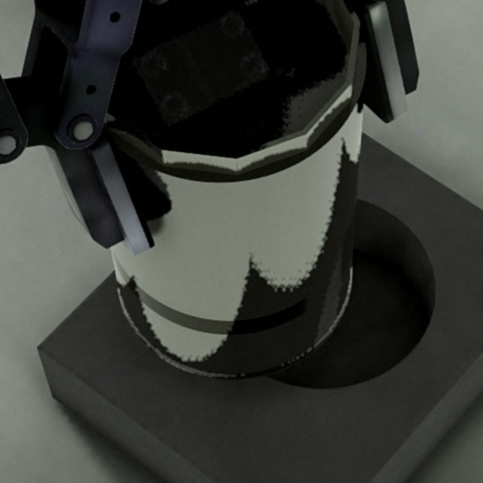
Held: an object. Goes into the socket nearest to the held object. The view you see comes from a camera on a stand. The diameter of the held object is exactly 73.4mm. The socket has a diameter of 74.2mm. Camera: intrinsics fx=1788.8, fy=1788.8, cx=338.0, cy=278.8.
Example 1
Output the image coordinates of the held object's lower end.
(234, 271)
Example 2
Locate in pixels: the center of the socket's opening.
(323, 288)
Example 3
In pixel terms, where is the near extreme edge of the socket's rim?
(331, 388)
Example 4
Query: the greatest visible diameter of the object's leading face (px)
235 px
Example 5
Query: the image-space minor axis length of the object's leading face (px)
210 px
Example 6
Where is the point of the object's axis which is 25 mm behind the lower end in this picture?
(232, 234)
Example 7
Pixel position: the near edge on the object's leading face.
(240, 379)
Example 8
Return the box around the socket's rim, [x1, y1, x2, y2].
[210, 194, 435, 388]
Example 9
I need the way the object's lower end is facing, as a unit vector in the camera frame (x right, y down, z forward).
[-0.03, 0.44, 0.90]
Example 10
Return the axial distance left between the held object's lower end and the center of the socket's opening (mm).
28.9 mm
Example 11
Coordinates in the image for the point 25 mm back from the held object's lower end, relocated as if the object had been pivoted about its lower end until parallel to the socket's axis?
(230, 228)
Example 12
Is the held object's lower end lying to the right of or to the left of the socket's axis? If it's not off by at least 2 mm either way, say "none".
left
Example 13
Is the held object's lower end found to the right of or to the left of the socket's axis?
left
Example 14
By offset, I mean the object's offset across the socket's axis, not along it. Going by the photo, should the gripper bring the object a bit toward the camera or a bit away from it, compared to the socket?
A bit away from the camera, 8.6 mm.
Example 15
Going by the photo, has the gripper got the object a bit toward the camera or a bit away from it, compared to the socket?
A bit toward the camera, 8.6 mm.
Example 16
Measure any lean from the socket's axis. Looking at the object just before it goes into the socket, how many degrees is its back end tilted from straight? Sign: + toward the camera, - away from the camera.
+5°
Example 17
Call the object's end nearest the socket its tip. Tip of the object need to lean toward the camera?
Yes
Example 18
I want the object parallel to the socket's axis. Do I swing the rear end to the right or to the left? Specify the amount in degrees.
left, 1°
